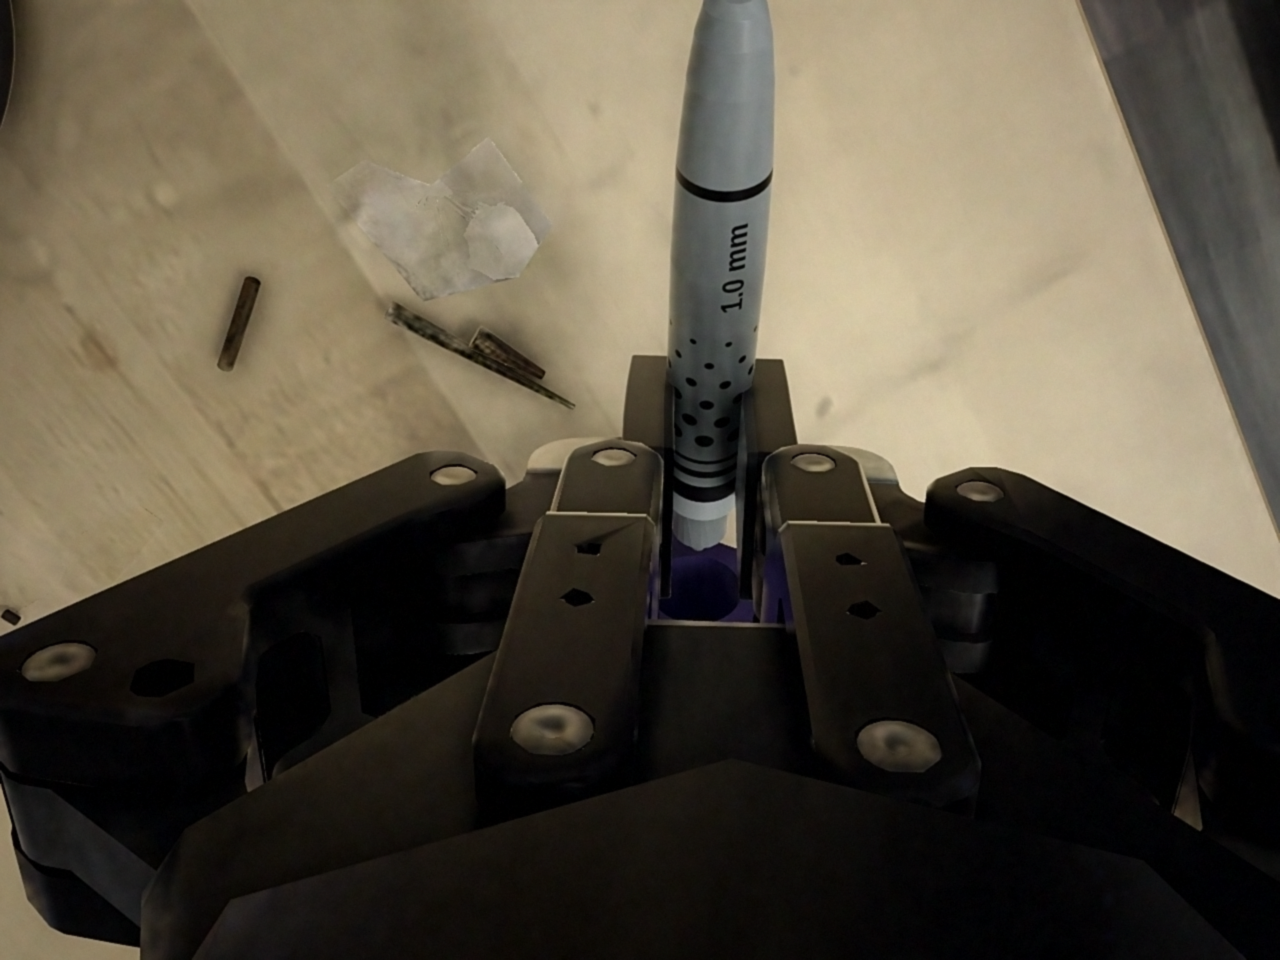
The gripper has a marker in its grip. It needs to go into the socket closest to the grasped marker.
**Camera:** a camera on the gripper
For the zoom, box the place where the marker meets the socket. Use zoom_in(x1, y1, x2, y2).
zoom_in(480, 300, 870, 690)
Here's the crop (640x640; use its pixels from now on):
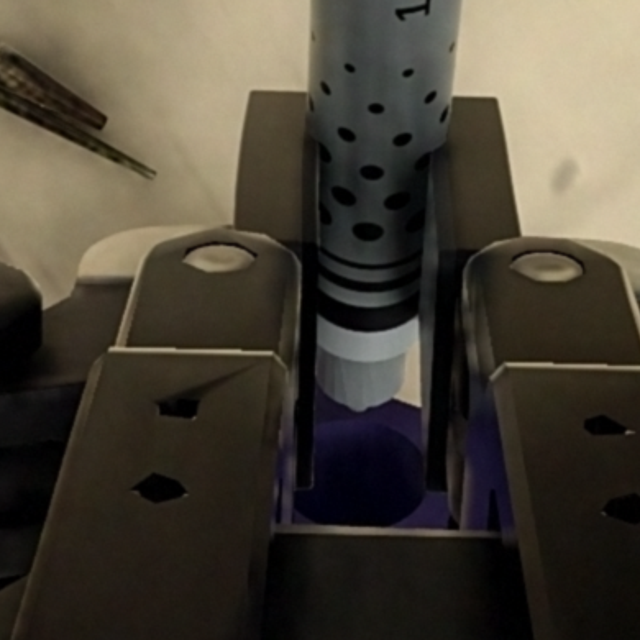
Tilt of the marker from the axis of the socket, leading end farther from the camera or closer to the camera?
farther
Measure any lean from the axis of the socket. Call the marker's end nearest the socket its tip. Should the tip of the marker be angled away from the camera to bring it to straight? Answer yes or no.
no
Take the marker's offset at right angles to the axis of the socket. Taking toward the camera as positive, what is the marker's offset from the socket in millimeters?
-7.7 mm
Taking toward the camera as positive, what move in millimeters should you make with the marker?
7.7 mm
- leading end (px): [357, 405]
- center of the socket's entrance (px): [353, 473]
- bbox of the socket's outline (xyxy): [277, 419, 429, 531]
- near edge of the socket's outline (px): [349, 531]
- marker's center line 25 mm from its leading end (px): [367, 258]
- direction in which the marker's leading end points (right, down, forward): [0.00, 0.61, 0.79]
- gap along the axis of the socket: 2.3 mm
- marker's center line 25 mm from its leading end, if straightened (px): [369, 224]
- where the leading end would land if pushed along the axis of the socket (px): [356, 420]
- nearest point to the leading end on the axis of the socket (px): [354, 458]
